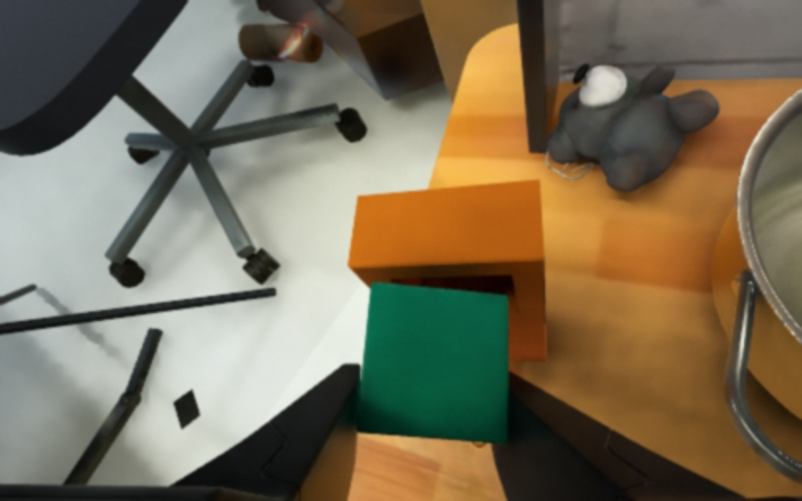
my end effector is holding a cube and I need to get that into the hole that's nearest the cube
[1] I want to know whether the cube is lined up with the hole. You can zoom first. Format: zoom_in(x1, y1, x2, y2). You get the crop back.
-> zoom_in(190, 71, 620, 501)
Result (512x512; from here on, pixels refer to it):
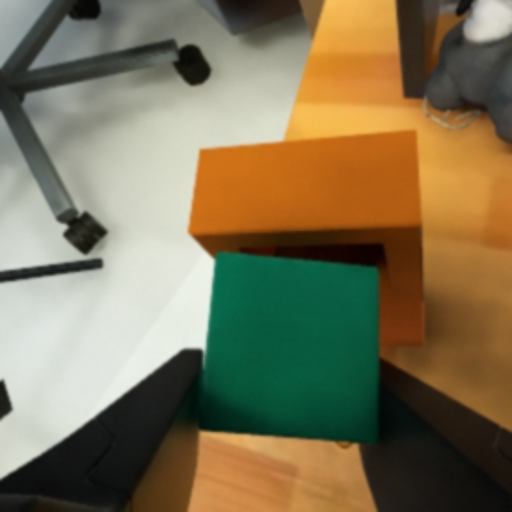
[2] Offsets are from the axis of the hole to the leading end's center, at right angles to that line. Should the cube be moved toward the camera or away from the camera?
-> away from the camera
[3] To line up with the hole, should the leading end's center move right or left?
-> right
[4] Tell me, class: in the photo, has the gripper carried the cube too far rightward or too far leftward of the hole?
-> It has carried it too far leftward.
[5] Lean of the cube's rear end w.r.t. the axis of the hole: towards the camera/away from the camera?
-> away
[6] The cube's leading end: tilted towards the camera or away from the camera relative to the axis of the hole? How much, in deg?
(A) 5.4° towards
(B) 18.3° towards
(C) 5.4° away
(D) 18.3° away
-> A
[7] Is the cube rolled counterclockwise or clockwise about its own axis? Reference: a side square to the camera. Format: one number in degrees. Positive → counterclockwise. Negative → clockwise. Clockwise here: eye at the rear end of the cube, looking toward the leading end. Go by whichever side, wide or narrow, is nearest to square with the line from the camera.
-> -8.0
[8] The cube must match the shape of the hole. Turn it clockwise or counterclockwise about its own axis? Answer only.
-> counterclockwise
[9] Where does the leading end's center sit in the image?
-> x=286, y=276
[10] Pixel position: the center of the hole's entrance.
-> x=320, y=270
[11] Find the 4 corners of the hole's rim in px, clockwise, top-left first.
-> x=237, y=247, x=383, y=242, x=391, y=289, x=272, y=290
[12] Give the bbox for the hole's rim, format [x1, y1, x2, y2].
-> [237, 242, 391, 290]
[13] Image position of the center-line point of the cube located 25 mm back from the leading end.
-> x=278, y=408
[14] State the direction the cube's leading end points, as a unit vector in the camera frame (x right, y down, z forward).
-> [0.08, -0.94, 0.33]
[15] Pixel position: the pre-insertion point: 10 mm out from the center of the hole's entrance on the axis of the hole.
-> x=318, y=312
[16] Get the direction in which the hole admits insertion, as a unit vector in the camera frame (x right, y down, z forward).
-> [0.08, -0.90, 0.42]
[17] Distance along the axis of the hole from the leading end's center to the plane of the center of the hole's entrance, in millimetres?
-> 7.3 mm
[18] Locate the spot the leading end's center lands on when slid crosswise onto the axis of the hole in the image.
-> x=319, y=300
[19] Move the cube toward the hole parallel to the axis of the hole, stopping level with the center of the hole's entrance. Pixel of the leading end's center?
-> x=288, y=242
